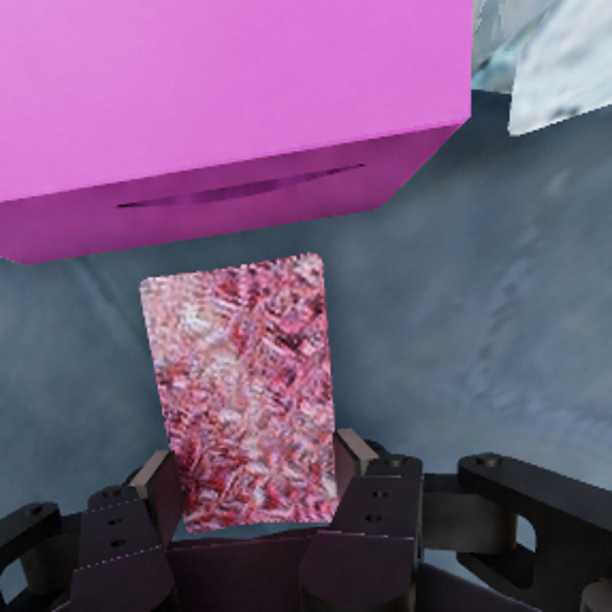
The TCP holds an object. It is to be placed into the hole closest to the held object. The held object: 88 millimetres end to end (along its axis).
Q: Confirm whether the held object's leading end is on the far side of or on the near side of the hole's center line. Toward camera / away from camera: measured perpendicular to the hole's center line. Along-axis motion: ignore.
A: far side
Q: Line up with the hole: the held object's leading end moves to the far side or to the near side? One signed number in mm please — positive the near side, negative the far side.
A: 28
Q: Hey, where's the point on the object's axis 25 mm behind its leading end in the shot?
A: (239, 349)
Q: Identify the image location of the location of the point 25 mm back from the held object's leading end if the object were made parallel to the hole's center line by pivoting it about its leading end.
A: (238, 350)
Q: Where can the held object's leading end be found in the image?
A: (228, 266)
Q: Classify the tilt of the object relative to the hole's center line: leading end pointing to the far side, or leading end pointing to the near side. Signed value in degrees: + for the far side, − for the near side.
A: -1.0
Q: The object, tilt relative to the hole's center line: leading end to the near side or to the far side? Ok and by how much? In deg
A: 1.0 degrees to the near side
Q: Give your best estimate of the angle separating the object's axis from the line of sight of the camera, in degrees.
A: 81.7
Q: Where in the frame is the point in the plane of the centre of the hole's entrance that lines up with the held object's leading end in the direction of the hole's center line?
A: (223, 226)
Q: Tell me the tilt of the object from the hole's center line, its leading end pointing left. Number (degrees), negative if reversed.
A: 0.6
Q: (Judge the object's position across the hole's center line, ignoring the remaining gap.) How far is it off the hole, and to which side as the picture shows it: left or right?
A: 4 mm to the left
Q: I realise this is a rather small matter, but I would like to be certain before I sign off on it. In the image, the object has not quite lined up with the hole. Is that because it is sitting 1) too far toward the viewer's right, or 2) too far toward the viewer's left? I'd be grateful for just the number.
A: 2
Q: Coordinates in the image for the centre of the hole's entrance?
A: (234, 192)
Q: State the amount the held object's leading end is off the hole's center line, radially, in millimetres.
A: 28
